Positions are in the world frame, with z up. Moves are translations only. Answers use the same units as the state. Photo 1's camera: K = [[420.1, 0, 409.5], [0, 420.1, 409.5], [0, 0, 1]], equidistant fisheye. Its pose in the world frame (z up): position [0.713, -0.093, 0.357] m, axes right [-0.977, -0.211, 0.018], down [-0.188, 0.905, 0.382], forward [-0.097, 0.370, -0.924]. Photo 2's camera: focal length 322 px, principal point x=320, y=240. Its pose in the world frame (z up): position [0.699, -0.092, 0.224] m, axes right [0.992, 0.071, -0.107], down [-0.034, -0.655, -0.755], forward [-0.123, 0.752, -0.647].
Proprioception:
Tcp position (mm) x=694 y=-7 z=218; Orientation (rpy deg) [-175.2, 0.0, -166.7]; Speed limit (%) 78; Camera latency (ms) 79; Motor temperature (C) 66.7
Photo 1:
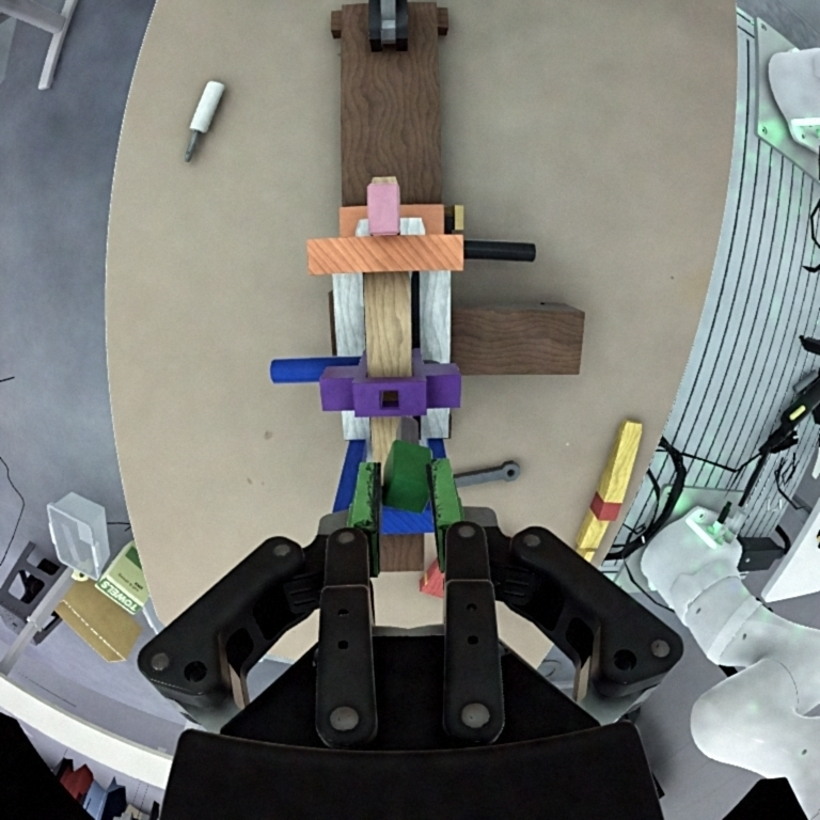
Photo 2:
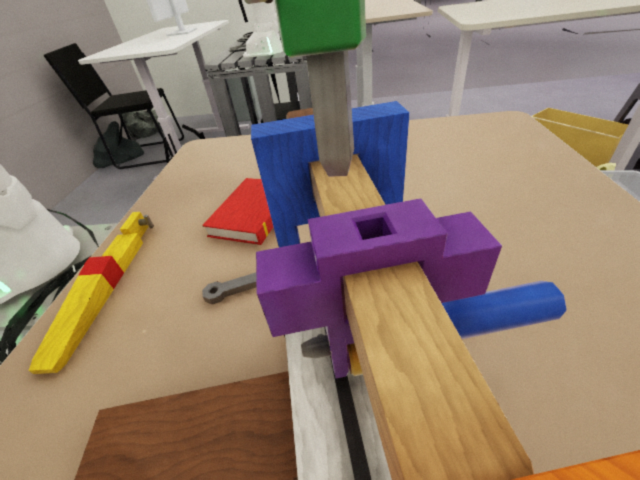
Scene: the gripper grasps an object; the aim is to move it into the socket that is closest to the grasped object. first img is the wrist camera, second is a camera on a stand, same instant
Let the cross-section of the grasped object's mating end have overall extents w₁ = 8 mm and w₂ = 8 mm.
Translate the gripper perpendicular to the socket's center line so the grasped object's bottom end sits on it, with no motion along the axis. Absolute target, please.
x=703 y=-10 z=218

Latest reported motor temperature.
66.7 C
